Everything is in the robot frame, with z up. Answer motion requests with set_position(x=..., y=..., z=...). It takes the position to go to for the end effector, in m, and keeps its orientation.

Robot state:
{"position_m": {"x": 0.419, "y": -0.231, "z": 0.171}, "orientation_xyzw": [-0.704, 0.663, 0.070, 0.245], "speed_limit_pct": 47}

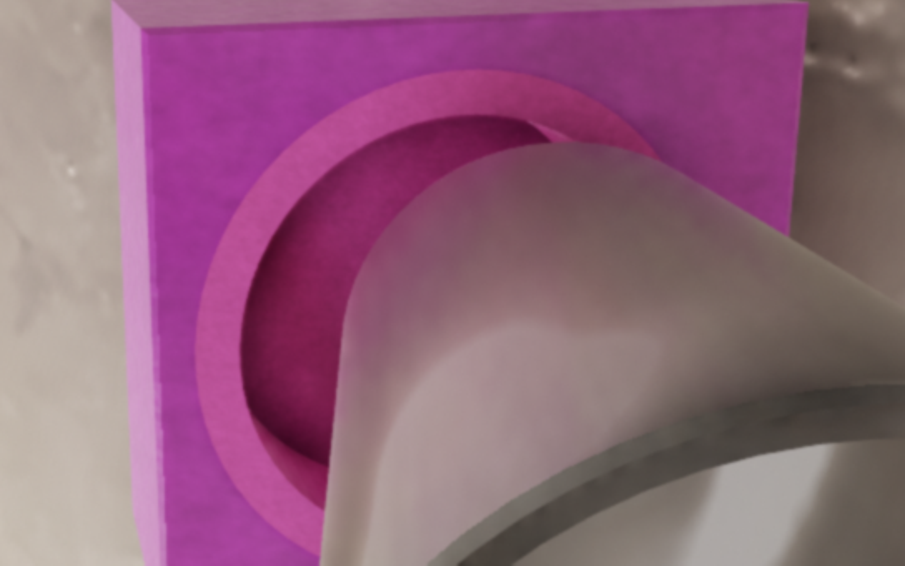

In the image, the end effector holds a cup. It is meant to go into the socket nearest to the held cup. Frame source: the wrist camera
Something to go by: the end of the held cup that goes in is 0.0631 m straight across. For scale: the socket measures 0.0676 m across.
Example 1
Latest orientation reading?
[-0.704, 0.663, 0.070, 0.245]
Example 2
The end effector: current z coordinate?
0.171 m
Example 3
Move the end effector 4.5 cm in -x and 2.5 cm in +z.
set_position(x=0.374, y=-0.231, z=0.196)
